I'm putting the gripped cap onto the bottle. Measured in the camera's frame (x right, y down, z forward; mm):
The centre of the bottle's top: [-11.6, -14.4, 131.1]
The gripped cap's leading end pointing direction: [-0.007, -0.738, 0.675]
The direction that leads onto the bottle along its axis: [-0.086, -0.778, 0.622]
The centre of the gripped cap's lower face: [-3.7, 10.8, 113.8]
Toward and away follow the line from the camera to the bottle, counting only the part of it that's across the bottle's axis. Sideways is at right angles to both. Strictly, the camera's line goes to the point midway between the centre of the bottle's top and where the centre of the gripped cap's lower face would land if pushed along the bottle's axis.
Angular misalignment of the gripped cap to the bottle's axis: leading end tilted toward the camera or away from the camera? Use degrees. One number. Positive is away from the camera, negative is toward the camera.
+4
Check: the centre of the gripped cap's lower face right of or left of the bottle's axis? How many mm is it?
5.3 mm right
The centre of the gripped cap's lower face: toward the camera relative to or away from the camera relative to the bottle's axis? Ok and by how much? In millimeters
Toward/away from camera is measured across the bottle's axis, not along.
2.2 mm away
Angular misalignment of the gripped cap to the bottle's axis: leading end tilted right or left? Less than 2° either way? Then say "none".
Right
